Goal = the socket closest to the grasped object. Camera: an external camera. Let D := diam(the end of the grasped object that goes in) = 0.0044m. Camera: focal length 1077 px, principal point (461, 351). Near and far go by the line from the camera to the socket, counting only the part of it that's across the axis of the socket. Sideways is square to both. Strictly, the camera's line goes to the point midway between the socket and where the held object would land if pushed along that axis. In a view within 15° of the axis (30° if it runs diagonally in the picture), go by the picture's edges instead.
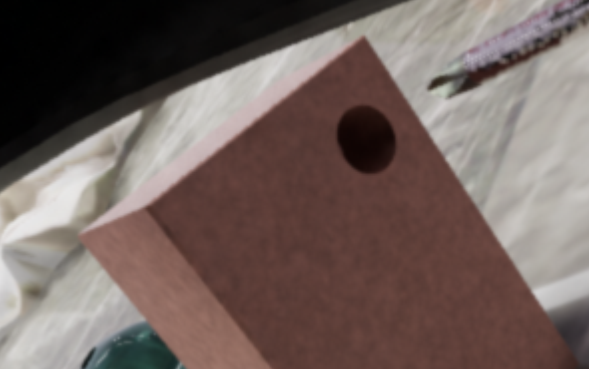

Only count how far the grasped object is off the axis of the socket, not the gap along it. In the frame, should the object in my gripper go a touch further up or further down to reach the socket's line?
down
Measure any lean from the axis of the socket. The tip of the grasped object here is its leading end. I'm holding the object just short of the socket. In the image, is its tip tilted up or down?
Down
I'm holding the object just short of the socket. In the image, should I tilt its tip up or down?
Up
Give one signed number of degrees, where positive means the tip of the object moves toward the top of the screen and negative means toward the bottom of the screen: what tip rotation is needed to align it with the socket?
3
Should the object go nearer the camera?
No
